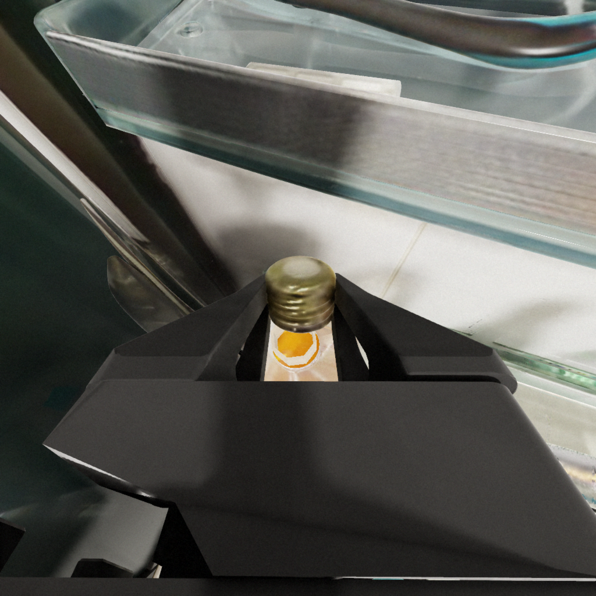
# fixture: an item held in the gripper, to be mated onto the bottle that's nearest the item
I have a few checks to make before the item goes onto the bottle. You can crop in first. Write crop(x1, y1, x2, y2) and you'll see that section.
crop(240, 260, 390, 410)
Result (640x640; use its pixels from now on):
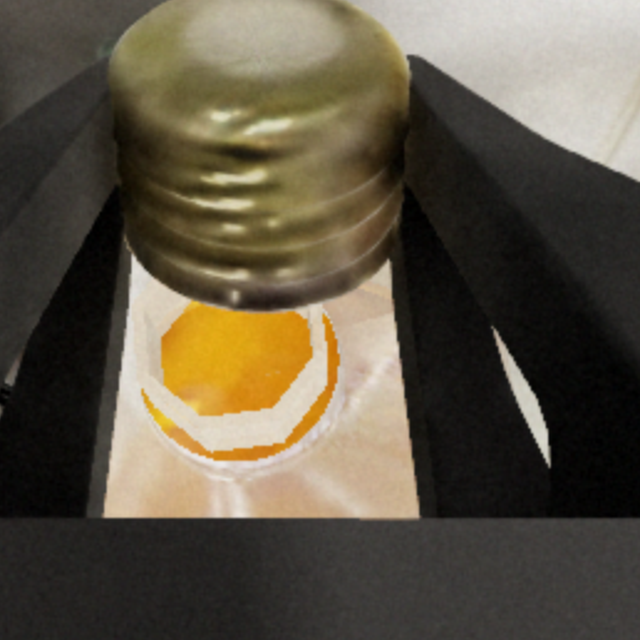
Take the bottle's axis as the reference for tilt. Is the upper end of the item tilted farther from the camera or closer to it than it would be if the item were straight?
farther
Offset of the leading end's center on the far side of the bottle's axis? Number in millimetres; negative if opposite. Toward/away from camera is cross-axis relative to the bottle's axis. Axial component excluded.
6.3
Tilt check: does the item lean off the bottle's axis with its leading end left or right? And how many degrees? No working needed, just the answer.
left, 8°
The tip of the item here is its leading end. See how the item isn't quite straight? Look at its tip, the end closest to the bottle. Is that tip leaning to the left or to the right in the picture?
Left
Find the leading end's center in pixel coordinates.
(261, 206)
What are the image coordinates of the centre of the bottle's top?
(229, 327)
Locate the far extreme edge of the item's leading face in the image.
(233, 119)
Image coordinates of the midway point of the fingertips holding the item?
(260, 106)
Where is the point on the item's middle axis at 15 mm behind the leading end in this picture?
(263, 88)
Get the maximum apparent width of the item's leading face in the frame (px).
283 px
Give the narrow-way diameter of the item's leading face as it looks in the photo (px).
194 px
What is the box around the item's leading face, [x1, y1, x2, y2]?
[120, 118, 402, 312]
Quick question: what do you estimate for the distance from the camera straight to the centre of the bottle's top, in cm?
13.2 cm
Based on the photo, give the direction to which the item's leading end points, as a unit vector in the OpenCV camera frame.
[0.00, 0.75, 0.66]
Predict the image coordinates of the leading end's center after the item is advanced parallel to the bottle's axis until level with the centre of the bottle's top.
(269, 266)
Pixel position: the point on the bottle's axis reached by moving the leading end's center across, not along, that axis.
(214, 275)
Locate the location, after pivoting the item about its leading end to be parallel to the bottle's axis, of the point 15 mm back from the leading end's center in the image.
(253, 145)
